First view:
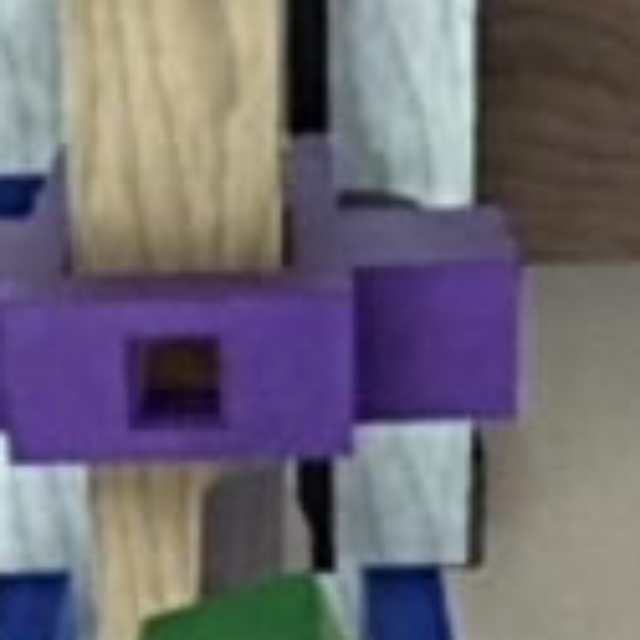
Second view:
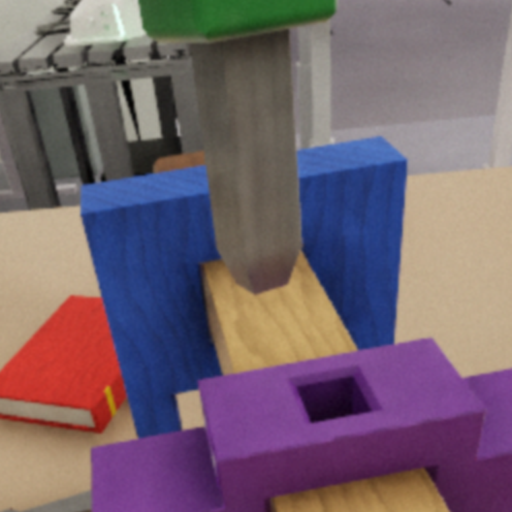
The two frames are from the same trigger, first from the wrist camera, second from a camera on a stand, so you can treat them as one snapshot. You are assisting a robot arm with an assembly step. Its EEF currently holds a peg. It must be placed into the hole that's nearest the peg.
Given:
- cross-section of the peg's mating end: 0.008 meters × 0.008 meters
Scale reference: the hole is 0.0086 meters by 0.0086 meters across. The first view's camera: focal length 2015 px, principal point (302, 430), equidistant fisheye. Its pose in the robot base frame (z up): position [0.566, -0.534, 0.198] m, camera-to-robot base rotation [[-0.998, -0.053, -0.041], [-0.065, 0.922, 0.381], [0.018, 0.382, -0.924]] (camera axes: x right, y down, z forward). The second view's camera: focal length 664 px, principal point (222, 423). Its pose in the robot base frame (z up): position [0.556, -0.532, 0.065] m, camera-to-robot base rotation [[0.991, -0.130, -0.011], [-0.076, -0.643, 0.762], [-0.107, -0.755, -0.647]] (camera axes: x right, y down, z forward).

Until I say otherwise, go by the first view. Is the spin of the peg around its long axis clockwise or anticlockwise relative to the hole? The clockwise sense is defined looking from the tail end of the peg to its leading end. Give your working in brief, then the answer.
Across its leading end, its midline runs from (227, 493) to (285, 475)
Matched to the hole, that would run from (225, 485) to (287, 484)
So it's rolled about 19° anticlockwise
Final answer: Anticlockwise

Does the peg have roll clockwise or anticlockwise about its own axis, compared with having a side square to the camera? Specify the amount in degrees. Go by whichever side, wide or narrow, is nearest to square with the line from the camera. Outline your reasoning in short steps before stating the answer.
Across its leading end, its midline runs from (227, 493) to (285, 475)
Square to the camera, that would run from (225, 484) to (287, 485)
So it's rolled about 21° anticlockwise
Final answer: 21° anticlockwise

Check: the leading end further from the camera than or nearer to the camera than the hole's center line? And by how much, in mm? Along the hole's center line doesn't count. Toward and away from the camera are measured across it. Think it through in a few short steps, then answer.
The first view: leading end at (256, 484), hole at (176, 381)
The second view: leading end at (262, 285), hole at (333, 393)
Let g be the gap along the axis, d the offset away from the first view's camera, and s the offset to the right in the first view
s ≈ 8.4 mm
In the first view it looks 8.9 mm out along the axis: 0.36 g + 0.93 d - 0.05 s = 8.9
In the second view it looks 13.9 mm out along the axis: 0.78 g + 0.61 d - 0.12 s = 13.9
Solving: g = 16.2 mm, d = 3.8 mm
Final answer: 3.8 mm further

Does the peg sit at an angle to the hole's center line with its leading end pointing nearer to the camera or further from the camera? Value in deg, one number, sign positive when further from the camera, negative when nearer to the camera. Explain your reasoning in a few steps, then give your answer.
If it were straight, the peg would be seen about 24° from end-on
It's seen about 31° from end-on
Its tail end leans 31 - 24 = 7° further from the camera, so its leading end points nearer to the camera
Final answer: -7
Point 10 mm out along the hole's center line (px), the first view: (172, 418)
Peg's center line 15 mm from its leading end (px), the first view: (255, 572)
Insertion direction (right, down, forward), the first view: [-0.02, -0.38, 0.92]
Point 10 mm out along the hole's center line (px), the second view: (333, 332)
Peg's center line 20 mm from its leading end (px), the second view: (246, 115)
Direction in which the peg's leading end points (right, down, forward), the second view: [0.12, 0.83, 0.55]
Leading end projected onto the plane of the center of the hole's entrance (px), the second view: (269, 384)
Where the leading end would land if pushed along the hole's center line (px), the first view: (256, 421)
